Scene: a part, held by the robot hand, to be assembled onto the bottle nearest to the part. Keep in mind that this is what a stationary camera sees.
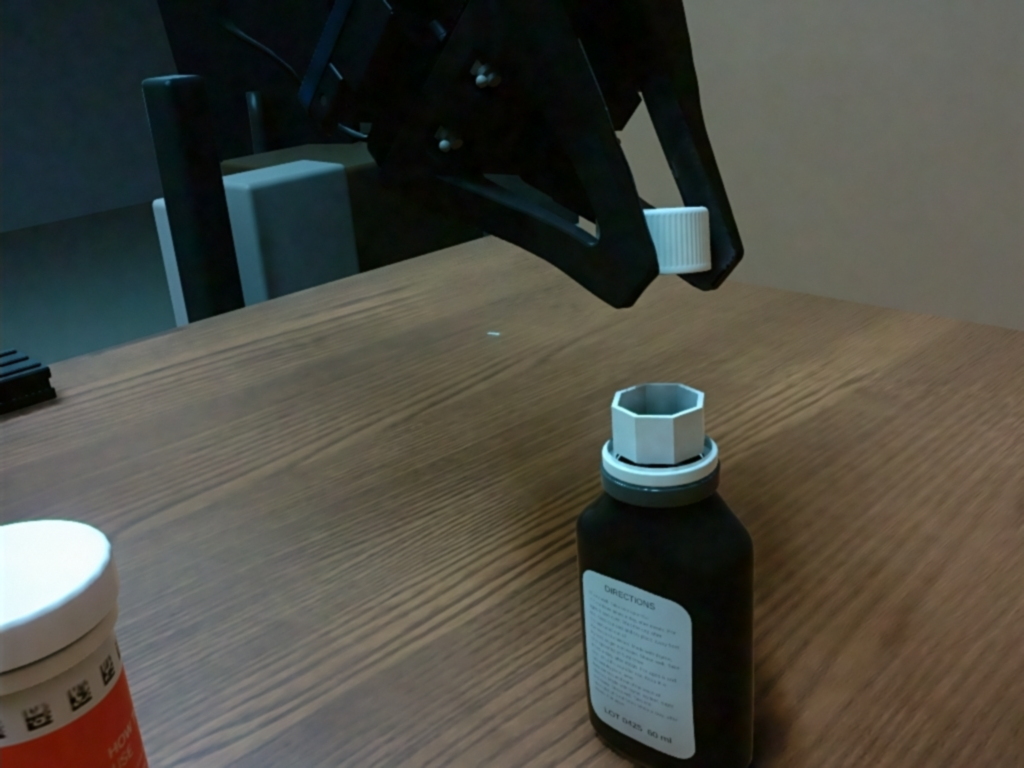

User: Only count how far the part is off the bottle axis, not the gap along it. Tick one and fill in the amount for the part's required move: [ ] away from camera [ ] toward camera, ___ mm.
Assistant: Toward camera, 17.8 mm
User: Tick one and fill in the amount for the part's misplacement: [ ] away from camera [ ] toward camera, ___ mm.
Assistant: Away from camera, 17.8 mm
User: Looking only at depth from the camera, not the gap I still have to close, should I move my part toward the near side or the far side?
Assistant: Toward the near side.
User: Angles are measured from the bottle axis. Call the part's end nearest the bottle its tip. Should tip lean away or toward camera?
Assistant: away
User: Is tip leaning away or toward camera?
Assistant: toward
